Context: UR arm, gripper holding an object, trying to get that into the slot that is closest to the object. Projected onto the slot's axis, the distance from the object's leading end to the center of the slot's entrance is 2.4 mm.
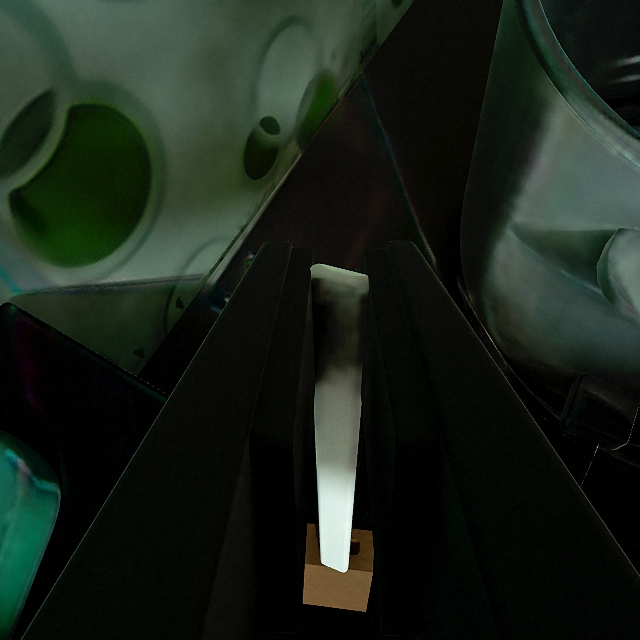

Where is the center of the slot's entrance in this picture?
x=344, y=545

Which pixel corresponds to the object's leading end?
x=334, y=562

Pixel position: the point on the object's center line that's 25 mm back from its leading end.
x=335, y=529

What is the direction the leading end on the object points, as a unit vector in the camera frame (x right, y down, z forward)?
[0.02, 0.68, 0.73]

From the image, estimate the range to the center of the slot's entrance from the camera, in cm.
16.0 cm

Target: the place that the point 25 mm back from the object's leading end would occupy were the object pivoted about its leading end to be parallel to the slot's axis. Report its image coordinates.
x=336, y=520

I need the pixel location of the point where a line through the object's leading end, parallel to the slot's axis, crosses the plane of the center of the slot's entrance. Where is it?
x=334, y=566

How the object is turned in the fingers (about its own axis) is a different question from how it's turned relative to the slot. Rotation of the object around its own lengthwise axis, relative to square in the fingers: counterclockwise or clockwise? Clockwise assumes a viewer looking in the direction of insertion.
clockwise

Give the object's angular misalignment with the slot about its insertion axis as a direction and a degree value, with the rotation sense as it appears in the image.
clockwise 15 deg

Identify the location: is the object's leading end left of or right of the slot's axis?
left

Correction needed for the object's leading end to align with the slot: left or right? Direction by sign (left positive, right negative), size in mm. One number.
-2.4

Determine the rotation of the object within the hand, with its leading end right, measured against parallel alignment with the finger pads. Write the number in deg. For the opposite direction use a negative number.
0

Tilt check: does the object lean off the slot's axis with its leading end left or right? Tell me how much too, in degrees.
right, 1°

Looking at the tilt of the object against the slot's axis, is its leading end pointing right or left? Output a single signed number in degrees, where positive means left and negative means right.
-1

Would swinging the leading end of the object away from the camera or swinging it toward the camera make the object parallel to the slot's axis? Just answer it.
toward

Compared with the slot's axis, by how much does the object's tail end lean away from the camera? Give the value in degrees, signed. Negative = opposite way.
-5

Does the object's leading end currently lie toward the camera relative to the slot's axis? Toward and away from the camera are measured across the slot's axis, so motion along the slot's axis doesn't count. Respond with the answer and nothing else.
yes

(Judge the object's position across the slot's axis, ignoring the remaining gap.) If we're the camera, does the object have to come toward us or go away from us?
away from us

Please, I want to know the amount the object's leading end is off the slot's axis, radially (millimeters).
6.6 mm
